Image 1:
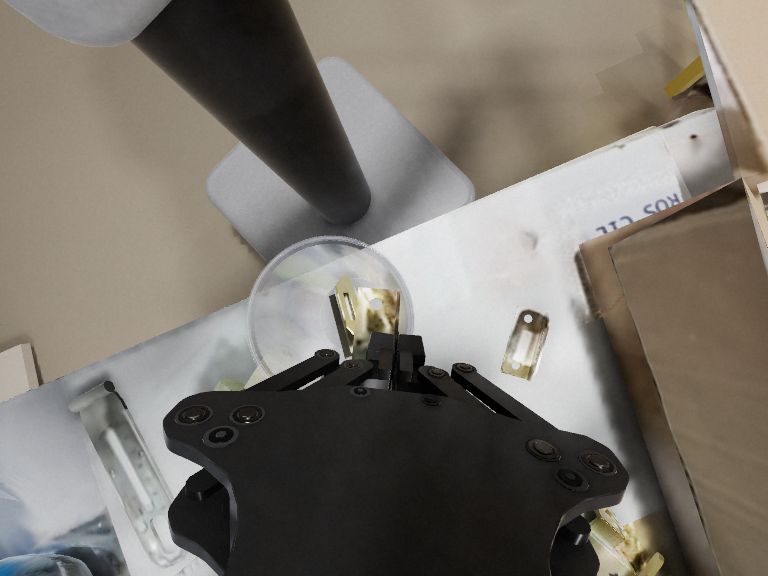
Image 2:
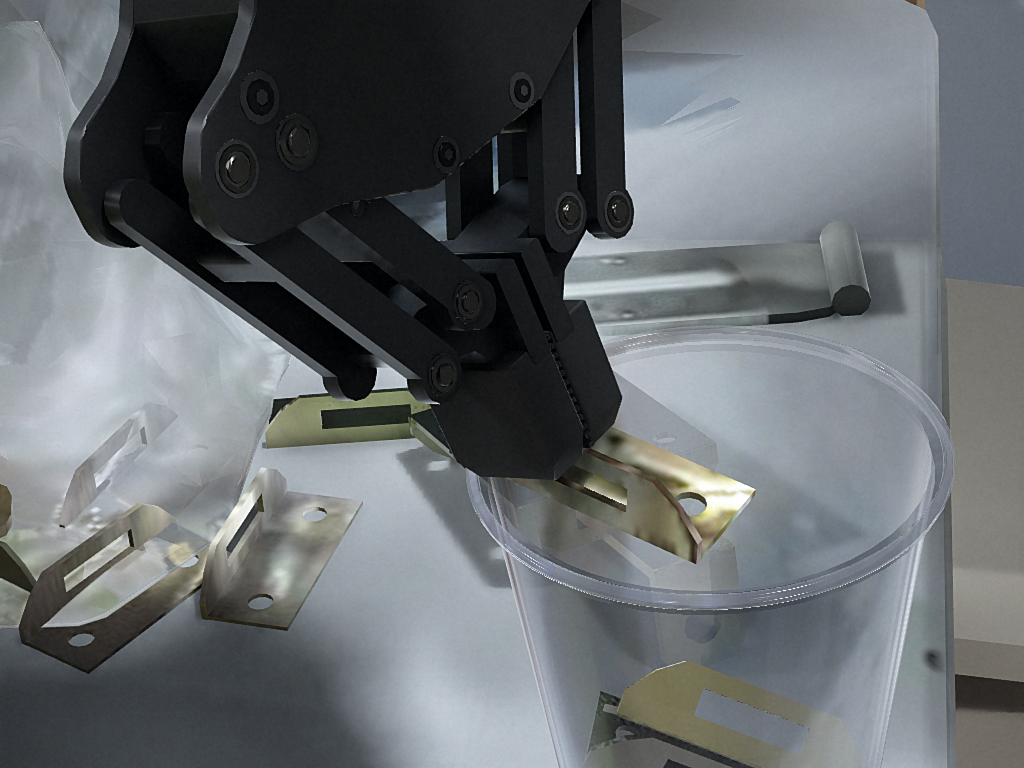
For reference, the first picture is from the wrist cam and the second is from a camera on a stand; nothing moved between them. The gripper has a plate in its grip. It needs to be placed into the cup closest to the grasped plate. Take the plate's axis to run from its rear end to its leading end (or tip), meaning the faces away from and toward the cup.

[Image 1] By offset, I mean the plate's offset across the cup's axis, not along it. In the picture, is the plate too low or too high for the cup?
It's too low in the picture.
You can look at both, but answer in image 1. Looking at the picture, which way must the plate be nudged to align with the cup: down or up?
Up
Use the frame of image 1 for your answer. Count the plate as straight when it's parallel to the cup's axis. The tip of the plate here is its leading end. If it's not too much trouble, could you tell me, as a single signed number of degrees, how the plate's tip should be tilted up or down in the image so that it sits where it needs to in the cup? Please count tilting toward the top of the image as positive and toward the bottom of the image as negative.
+8°
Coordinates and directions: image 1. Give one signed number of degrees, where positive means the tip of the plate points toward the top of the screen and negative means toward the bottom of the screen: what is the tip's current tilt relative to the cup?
-8
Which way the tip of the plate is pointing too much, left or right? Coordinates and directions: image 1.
It points too much to the left.
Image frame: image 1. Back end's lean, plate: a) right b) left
a
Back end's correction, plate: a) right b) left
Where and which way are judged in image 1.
b
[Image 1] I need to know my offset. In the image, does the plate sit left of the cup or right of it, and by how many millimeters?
Right of it, 20 mm
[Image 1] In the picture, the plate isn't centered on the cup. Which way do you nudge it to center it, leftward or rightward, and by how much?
Leftward, 20 mm
